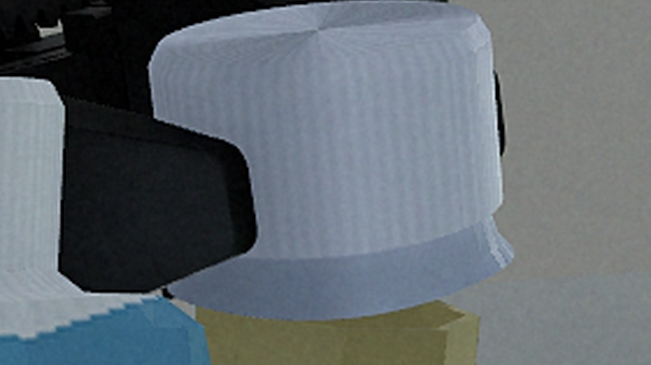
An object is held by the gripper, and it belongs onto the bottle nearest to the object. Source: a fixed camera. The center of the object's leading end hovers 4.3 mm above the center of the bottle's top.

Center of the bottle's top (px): [339, 305]

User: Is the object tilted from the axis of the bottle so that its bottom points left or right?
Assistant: Right

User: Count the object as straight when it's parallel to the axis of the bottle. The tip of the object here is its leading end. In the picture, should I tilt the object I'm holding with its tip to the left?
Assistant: Yes
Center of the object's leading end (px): [340, 267]
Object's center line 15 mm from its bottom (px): [327, 134]
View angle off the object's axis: 74°
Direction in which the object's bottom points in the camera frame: [0.09, 0.94, 0.32]

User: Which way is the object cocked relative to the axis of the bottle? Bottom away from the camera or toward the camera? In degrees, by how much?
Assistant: 8° away

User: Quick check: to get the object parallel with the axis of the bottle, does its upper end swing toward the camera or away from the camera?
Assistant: Away
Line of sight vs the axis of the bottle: 81°
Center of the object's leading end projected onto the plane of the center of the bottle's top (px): [337, 306]
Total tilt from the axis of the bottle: 13°
